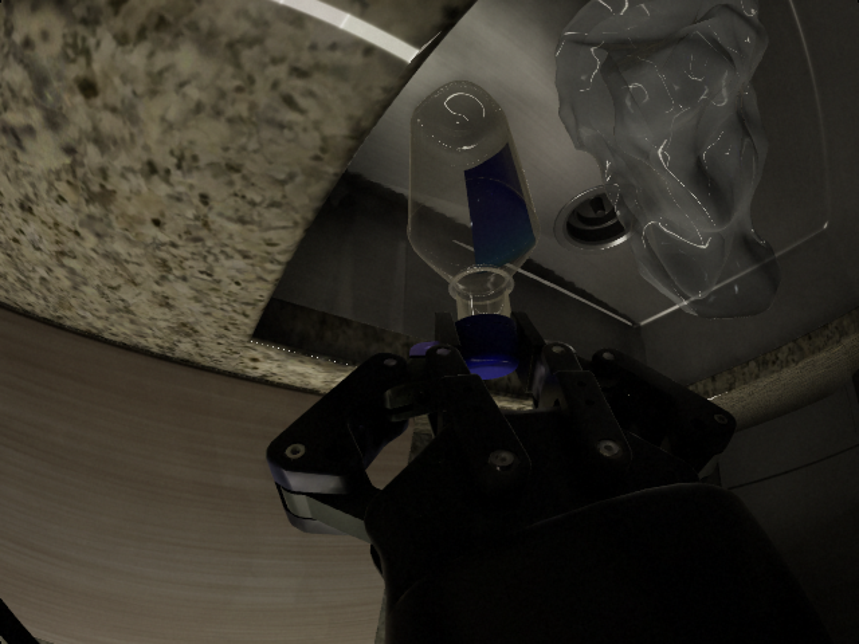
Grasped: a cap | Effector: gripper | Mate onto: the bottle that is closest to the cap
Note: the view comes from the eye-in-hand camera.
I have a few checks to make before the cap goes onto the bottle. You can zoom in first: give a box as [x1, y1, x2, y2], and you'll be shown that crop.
[420, 270, 560, 410]
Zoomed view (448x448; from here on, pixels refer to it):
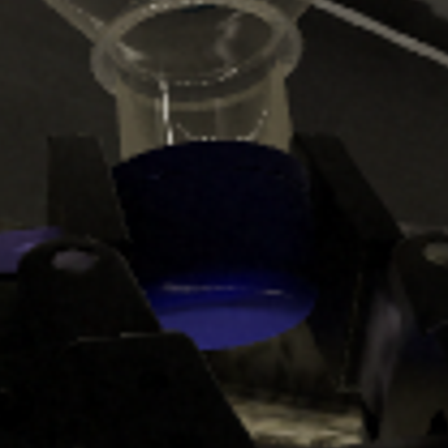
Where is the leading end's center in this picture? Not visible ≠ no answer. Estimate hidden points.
[200, 188]
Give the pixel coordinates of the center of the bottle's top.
[210, 177]
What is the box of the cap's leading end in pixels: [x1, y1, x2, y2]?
[93, 138, 306, 231]
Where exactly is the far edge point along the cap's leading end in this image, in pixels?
[205, 230]
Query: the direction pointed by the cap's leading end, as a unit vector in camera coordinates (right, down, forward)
[-0.03, -0.89, 0.45]
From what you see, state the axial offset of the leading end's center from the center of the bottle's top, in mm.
4
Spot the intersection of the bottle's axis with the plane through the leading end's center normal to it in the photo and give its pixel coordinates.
[212, 203]
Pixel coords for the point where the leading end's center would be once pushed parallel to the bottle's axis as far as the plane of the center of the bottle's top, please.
[197, 161]
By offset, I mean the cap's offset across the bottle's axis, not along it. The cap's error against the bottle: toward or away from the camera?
Toward
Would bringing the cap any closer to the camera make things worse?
Yes
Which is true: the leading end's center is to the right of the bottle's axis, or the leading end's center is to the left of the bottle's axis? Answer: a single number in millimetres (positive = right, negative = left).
-1
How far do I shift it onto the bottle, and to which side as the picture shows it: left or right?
1 mm to the right
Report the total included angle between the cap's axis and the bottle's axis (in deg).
1
